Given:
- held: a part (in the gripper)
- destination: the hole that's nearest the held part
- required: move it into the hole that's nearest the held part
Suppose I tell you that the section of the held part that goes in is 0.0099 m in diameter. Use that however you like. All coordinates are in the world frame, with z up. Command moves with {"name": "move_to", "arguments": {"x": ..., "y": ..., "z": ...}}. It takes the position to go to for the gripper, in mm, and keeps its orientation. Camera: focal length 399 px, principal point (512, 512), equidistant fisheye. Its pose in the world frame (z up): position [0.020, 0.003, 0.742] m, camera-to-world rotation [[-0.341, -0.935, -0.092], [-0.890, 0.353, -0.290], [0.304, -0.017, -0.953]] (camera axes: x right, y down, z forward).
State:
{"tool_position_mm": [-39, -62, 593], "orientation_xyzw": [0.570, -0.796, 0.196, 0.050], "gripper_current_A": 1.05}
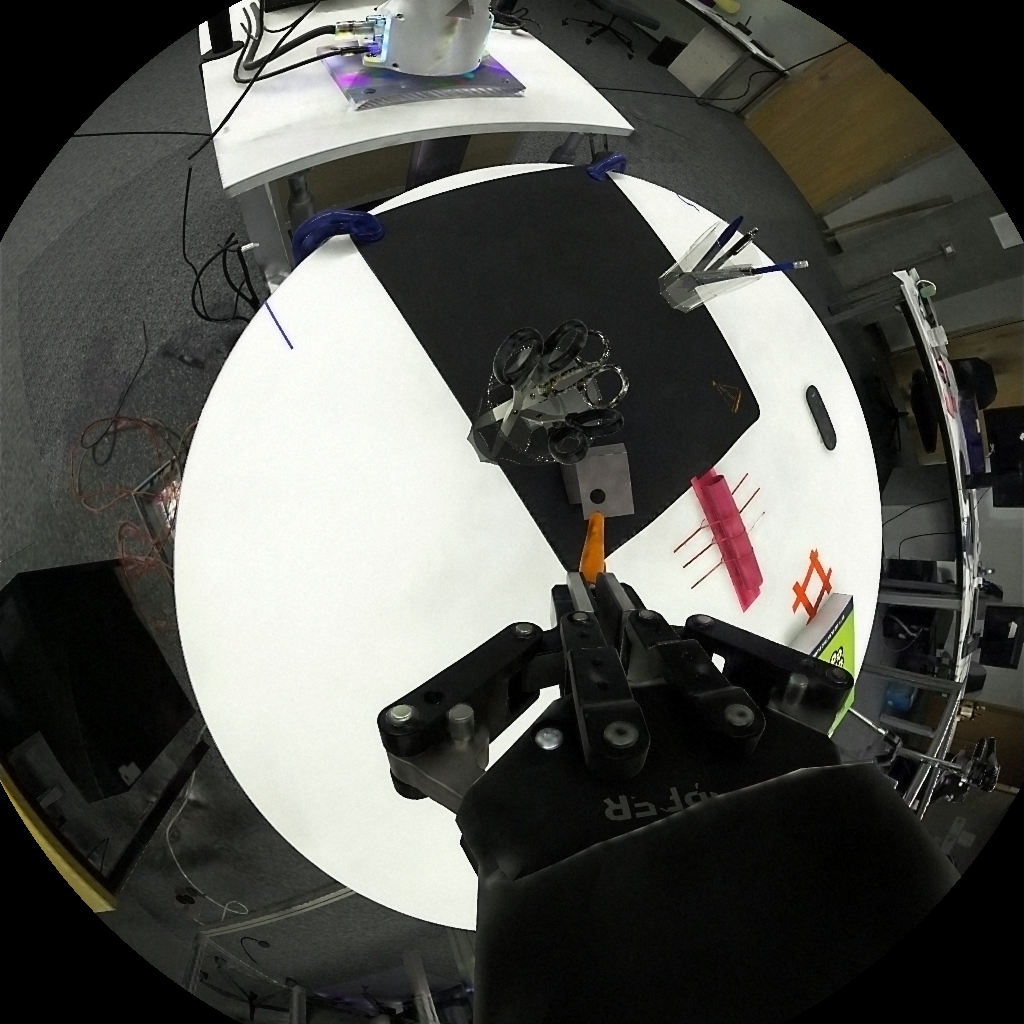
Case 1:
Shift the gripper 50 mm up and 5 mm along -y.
{"name": "move_to", "arguments": {"x": -39, "y": -67, "z": 643}}

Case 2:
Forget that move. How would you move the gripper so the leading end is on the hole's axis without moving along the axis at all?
{"name": "move_to", "arguments": {"x": -31, "y": -63, "z": 595}}
